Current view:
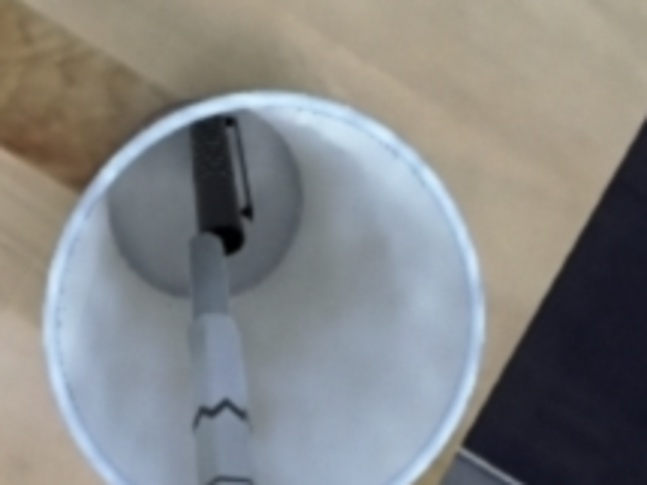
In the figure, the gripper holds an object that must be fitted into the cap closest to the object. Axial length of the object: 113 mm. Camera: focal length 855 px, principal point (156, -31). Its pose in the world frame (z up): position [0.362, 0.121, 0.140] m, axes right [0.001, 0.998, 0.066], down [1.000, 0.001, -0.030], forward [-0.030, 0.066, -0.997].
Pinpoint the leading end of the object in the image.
(204, 246)
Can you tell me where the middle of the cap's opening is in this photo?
(221, 241)
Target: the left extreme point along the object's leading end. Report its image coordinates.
(186, 248)
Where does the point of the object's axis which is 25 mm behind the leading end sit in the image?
(212, 325)
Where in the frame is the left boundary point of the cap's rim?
(201, 243)
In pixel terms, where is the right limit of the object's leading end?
(222, 245)
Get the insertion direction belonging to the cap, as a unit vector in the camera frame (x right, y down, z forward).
[-0.03, -0.51, 0.86]
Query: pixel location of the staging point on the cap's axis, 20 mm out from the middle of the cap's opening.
(229, 306)
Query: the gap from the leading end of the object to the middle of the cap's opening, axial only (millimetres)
5.4 mm
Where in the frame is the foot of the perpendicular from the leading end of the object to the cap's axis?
(223, 257)
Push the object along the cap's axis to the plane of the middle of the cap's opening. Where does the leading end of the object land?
(203, 230)
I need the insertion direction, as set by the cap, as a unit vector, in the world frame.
[-0.53, 0.03, -0.85]
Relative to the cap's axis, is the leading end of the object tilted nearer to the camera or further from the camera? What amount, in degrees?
further, 7°
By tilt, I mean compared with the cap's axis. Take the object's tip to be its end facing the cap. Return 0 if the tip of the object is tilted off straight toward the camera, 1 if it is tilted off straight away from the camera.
1
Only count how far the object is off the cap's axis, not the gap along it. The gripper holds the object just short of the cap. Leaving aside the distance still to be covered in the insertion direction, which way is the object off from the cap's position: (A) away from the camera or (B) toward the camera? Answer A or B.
B
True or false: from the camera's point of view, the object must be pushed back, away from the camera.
True
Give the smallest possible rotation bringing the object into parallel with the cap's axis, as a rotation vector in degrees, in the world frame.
[-1, 7, 1]
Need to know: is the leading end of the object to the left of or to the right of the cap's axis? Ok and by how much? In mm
left, 4.4 mm
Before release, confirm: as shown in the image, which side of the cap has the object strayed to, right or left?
Left
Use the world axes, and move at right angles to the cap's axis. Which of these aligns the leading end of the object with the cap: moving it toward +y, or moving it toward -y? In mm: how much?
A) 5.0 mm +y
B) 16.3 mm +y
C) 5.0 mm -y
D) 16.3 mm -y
A
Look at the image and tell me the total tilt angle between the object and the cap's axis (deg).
7°
